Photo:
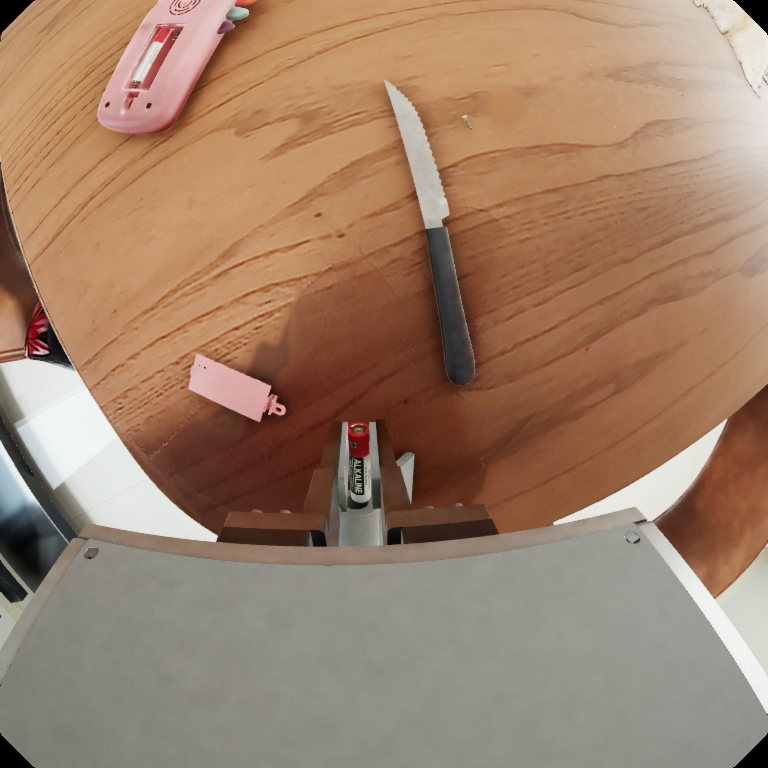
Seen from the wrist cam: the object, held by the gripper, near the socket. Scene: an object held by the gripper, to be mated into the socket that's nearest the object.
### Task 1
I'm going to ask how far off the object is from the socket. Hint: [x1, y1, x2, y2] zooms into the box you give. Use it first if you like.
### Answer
[300, 410, 420, 530]
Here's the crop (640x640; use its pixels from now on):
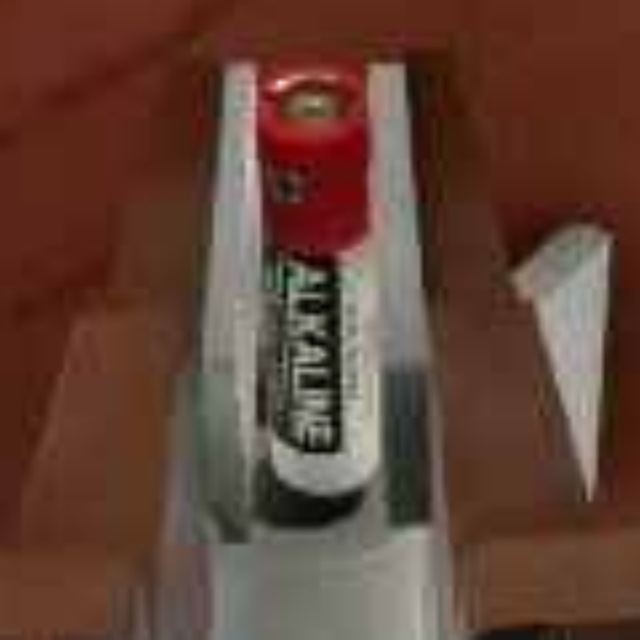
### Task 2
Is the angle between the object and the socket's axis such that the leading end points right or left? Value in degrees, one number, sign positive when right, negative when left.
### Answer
+1
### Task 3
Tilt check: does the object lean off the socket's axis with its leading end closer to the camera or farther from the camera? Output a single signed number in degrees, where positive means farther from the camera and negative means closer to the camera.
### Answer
+13
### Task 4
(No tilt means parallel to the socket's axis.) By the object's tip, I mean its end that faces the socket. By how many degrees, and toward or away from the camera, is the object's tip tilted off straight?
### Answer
13 degrees, away from the camera.
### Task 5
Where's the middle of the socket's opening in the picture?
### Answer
[299, 490]
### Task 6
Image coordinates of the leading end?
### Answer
[325, 457]
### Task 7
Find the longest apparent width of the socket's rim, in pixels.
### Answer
135 px
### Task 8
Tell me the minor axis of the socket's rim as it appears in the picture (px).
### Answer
78 px
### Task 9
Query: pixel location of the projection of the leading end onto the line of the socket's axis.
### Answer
[298, 457]
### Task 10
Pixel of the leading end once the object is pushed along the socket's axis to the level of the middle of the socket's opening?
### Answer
[326, 490]
